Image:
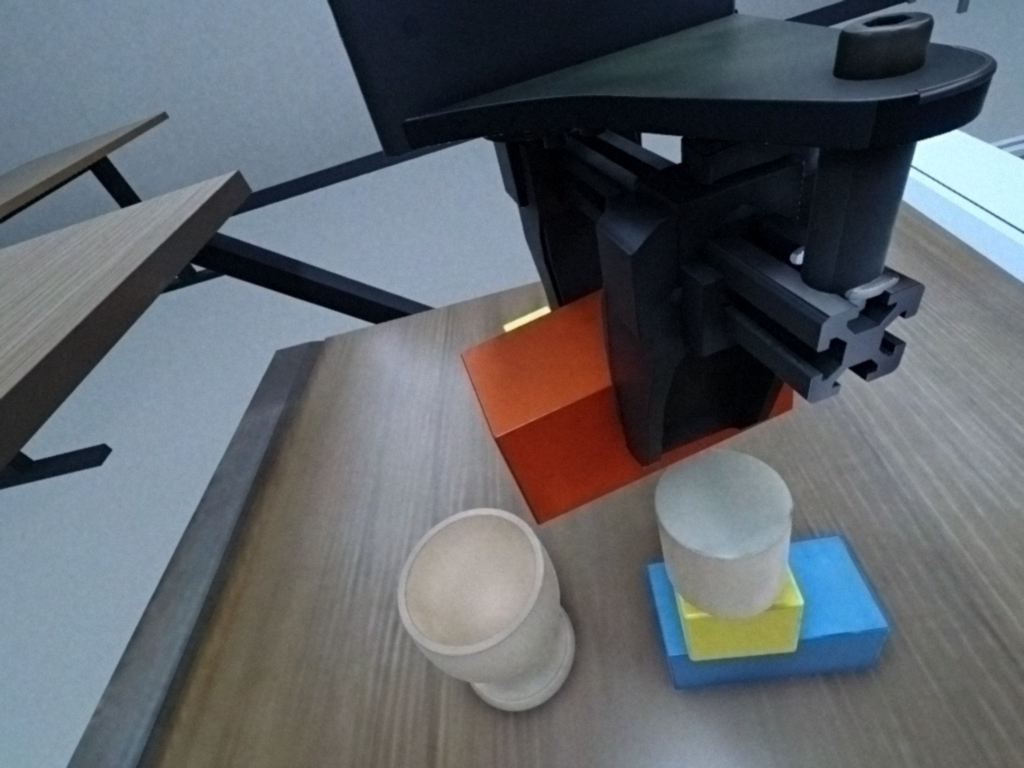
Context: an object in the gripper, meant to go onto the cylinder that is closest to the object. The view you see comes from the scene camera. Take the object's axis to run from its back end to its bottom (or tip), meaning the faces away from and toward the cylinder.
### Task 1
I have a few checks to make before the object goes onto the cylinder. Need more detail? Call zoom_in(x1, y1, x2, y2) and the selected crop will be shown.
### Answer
zoom_in(430, 260, 930, 760)
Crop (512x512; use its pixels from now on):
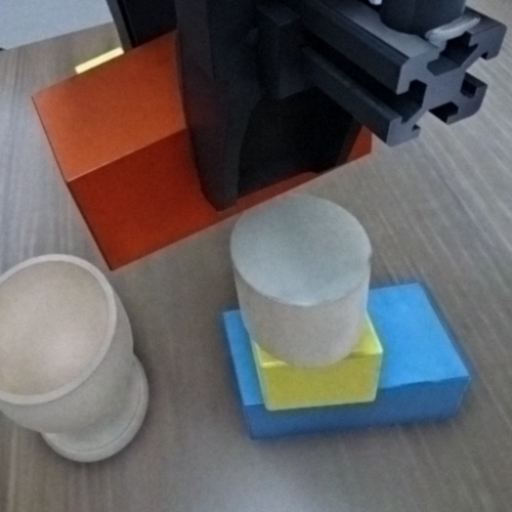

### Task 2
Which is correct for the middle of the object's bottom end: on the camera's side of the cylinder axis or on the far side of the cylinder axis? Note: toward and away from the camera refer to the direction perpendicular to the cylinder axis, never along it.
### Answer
Far side

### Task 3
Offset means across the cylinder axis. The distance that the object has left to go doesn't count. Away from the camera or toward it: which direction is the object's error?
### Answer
Away from the camera.

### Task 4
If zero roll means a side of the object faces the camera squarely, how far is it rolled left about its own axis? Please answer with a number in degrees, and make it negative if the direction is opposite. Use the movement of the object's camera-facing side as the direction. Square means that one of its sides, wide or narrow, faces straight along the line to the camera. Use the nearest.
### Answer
-18

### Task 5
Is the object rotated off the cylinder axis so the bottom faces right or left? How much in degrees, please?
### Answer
1° right

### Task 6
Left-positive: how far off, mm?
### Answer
16.7 mm

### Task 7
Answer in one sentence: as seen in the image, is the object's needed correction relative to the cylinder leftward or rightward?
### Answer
Its needed correction is rightward.

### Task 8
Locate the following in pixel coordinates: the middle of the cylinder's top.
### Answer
(297, 244)

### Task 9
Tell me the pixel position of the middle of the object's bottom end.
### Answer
(210, 167)

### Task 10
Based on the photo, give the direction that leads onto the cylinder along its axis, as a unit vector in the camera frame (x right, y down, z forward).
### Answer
[0.28, 0.72, 0.64]

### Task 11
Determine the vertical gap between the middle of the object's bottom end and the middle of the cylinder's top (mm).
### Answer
16.5

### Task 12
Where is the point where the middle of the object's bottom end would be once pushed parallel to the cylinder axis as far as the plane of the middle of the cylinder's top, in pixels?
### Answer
(219, 211)
